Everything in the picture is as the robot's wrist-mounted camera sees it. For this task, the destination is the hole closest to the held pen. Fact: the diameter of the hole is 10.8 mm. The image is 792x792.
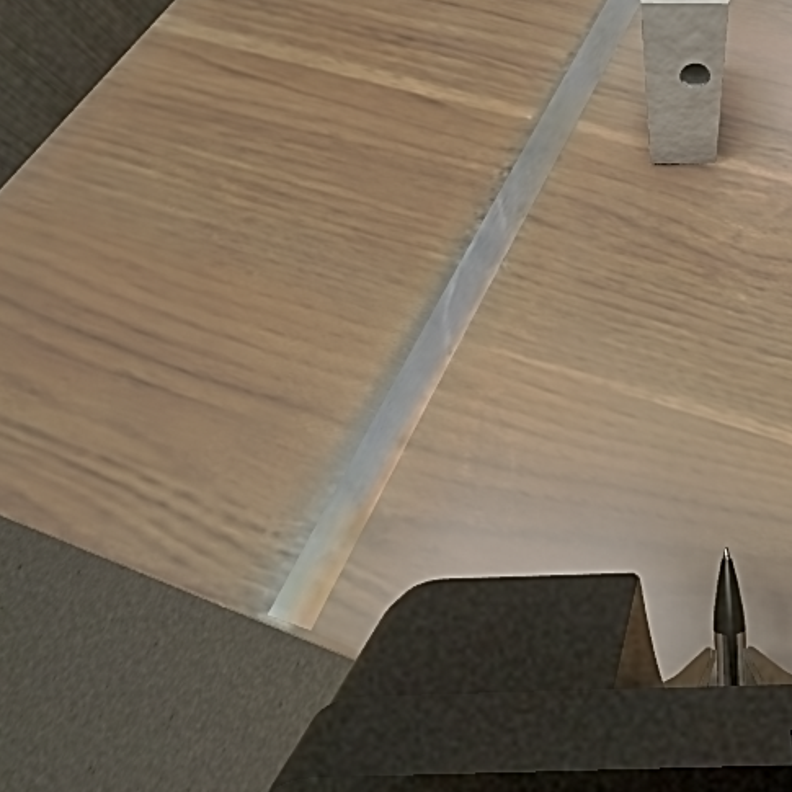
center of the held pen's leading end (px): (726, 547)
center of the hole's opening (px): (694, 76)
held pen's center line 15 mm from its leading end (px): (728, 608)
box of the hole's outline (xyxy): [679, 63, 710, 88]
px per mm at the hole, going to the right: 2.8
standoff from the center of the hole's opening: 161.1 mm
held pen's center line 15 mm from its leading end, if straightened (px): (729, 611)
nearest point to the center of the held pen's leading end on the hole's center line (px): (718, 548)
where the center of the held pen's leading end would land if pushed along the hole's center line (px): (699, 69)

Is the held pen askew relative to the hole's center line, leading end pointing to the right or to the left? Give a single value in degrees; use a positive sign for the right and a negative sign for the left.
1

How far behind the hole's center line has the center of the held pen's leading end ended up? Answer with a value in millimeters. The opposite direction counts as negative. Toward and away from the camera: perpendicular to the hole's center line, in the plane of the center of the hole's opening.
-2.6

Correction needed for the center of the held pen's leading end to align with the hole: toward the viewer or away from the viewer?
away

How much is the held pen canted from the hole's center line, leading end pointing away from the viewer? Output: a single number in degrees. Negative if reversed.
-16

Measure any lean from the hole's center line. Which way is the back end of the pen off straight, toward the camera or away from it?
Away from the camera, by 16°.
